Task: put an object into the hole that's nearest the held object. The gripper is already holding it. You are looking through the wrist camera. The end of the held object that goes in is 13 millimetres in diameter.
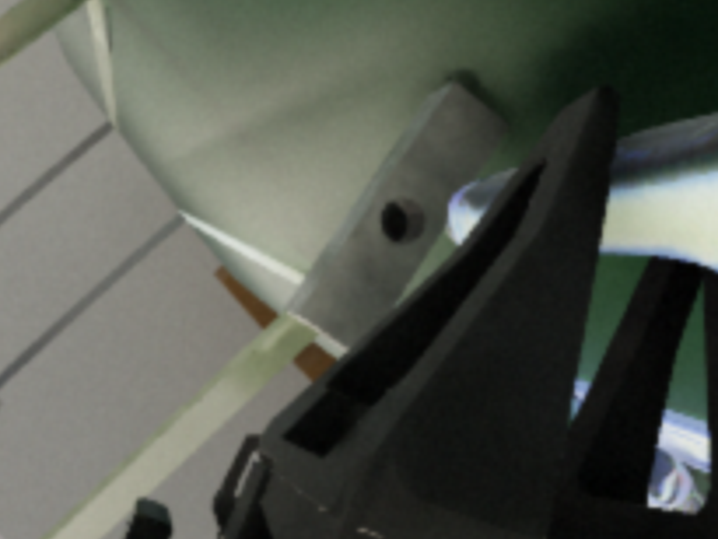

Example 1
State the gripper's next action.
Swing the object's rear end 2° away from the camera, pivoting on its leading end. Shift the object 3.7 mm up in the image and 7.9 mm toward the camera. Then guide it straight in.
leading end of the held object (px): x=450, y=227
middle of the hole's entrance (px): x=403, y=220
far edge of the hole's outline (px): x=425, y=218
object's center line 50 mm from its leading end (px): x=514, y=218
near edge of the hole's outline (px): x=380, y=223
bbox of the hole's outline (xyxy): [380, 197, 425, 244]
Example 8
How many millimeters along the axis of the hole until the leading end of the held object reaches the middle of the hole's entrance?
Unclear from this far: probably 0 to 25 mm. A closer look would help.
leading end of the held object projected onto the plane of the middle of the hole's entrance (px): x=428, y=229
